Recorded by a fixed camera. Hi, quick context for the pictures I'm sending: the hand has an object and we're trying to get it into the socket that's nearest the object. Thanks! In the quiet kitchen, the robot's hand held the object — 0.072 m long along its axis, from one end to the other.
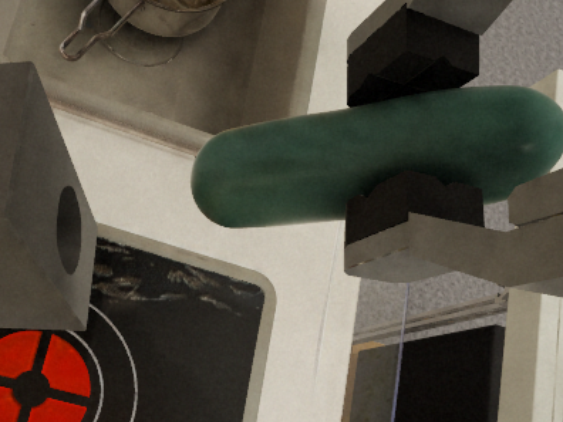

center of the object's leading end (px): (192, 184)
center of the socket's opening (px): (69, 229)
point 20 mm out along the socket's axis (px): (138, 229)
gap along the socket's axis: 35 mm
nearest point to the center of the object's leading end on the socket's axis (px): (192, 229)
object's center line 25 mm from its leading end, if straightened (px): (297, 182)
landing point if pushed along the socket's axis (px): (58, 186)
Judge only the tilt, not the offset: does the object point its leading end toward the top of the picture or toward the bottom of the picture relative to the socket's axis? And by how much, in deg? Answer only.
down, 4.9°
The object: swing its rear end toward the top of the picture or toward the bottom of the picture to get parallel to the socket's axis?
down
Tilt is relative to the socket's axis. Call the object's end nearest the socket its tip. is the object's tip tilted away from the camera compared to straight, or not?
yes
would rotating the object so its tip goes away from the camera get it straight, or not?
no
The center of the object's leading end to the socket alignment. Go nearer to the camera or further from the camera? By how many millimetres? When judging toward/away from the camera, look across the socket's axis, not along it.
further, 10 mm
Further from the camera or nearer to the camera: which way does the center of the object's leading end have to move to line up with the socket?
further
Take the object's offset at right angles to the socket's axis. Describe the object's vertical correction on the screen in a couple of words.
Move it down
